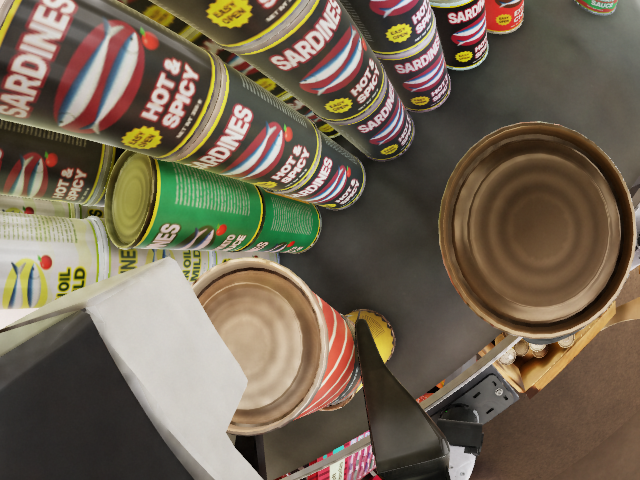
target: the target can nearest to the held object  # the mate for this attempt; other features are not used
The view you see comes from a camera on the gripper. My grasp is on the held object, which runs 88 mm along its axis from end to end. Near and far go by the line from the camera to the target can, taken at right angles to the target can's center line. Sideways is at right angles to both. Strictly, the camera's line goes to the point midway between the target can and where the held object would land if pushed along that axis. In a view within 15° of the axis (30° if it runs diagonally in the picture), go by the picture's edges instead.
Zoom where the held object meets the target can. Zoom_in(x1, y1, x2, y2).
zoom_in(130, 170, 440, 480)
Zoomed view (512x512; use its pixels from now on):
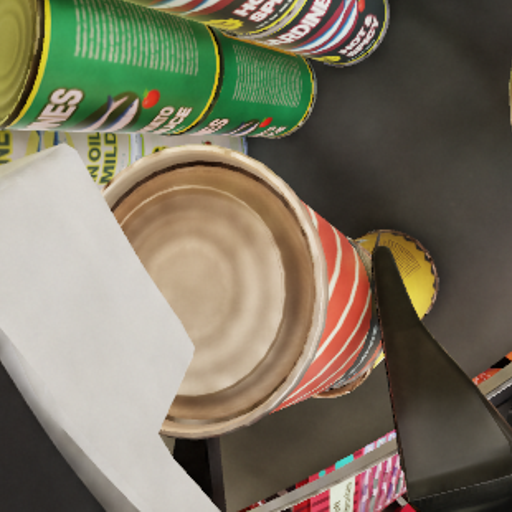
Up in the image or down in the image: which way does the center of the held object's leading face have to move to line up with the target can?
down
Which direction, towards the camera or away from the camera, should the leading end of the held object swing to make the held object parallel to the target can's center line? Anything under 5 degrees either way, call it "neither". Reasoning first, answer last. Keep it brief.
Leading end at (311, 310)
50 mm back along its center line: (254, 302)
If it were straight, that would be at (217, 362)
The difference has a component of 53.2 px towards the camera
At about 3.11 px/mm, that's 53.2 / 3.11 = 17.1 mm
Its rear end leans asin(17.1 / 50) = 20° that way, so its leading end points away from the camera
=> towards
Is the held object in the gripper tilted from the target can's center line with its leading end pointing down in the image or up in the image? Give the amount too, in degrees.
down, 9 degrees
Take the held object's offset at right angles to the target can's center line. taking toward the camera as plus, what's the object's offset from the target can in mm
+18.9 mm
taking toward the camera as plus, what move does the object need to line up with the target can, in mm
-18.9 mm
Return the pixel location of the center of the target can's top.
(308, 334)
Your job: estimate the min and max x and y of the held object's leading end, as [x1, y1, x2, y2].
[235, 231, 393, 391]
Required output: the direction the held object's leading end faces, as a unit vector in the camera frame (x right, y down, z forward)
[0.27, 0.38, 0.89]
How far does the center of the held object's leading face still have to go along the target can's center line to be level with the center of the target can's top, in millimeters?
19.1 mm
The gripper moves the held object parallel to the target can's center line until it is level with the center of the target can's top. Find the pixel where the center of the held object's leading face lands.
(336, 295)
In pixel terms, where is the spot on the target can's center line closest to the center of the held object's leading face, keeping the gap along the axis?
(282, 350)
